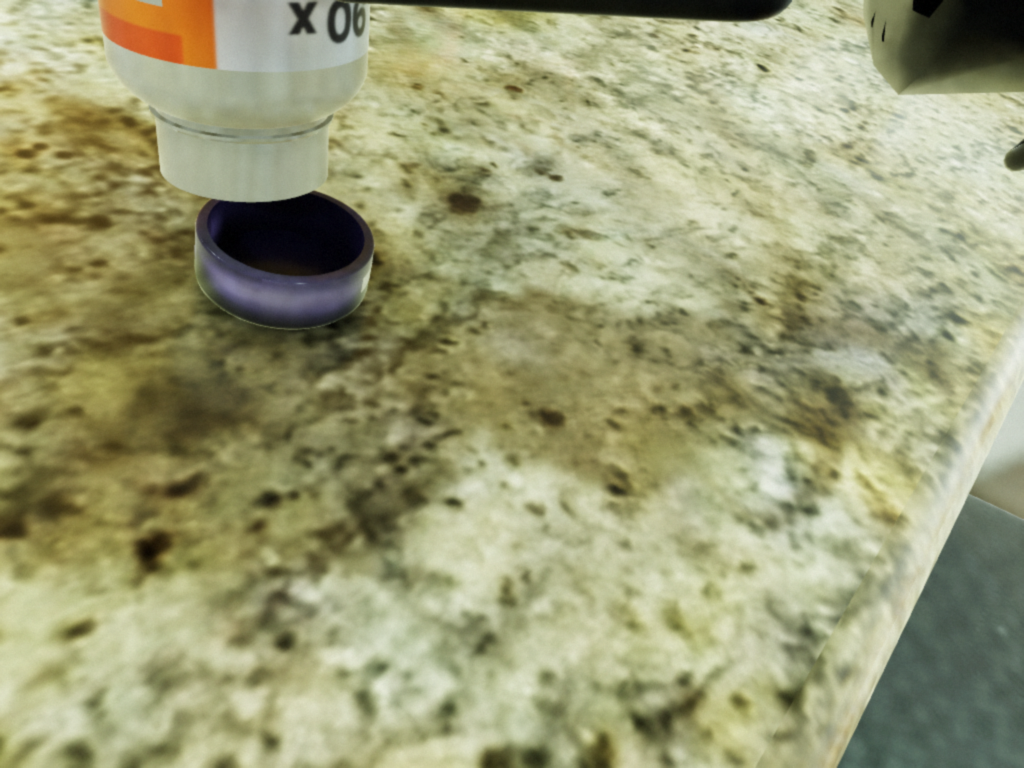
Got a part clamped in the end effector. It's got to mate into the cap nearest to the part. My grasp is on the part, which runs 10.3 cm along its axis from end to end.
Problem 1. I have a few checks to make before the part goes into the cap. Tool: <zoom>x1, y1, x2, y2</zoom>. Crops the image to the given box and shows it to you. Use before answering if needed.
<zoom>0, 0, 440, 440</zoom>
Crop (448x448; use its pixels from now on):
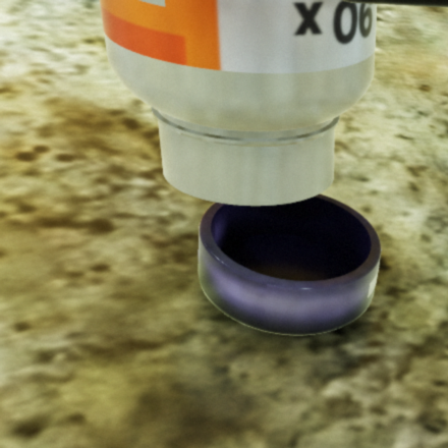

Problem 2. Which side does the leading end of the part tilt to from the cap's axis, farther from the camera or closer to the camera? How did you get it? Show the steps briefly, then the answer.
If it were straight, the part would be seen about 60° from end-on
It's seen about 68° from end-on
Its upper end leans 68 - 60 = 8° farther from the camera, so its leading end points closer to the camera
Answer: closer

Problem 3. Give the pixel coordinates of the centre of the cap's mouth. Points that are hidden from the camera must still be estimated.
[293, 233]

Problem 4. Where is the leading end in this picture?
[250, 171]

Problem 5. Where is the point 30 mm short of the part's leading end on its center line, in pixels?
[244, 23]

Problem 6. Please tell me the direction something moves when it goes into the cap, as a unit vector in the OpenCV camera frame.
[-0.25, 0.72, 0.64]

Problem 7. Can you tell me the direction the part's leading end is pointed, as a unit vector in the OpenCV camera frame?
[-0.13, 0.81, 0.57]

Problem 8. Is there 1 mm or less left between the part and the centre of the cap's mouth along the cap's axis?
no

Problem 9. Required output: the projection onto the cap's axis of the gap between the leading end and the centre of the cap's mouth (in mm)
13.9 mm

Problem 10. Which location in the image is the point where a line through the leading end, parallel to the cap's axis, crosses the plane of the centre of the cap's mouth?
[247, 227]

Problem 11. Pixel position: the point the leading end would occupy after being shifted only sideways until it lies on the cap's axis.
[298, 179]
